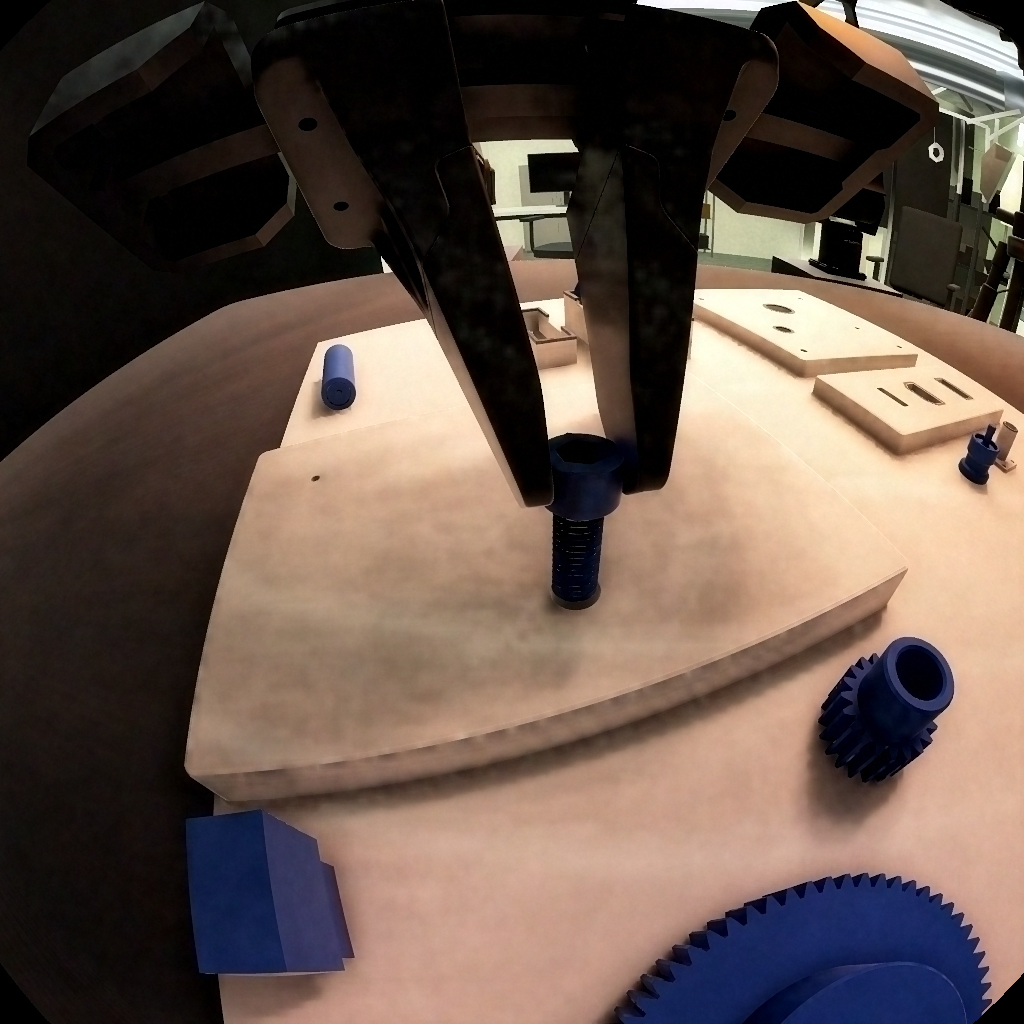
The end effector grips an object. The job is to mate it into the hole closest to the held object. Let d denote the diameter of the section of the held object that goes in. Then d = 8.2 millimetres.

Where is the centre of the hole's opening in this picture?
[575, 590]
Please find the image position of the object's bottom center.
[574, 587]
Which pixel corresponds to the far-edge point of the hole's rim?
[575, 572]
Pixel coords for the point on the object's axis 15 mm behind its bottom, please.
[579, 521]
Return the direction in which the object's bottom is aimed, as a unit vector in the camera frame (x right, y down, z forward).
[0.03, 0.81, 0.59]
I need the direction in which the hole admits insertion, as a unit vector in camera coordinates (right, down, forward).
[0.08, 0.77, 0.63]
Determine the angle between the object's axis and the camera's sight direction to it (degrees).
45 degrees
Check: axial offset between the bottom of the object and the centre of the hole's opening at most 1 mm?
yes
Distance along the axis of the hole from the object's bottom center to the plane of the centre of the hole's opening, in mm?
1 mm
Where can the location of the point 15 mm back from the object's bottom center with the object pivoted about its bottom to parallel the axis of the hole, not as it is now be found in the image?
[575, 525]
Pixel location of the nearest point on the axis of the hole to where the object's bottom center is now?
[575, 587]
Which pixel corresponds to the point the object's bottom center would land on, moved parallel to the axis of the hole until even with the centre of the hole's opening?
[574, 590]
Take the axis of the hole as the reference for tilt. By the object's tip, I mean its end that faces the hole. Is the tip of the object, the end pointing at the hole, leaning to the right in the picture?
No
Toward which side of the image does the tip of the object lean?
Left
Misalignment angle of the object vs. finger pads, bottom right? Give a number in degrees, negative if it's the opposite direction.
-2
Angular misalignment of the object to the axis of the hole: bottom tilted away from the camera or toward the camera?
toward
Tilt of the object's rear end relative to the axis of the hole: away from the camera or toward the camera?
away
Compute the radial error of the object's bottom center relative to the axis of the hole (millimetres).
0 mm
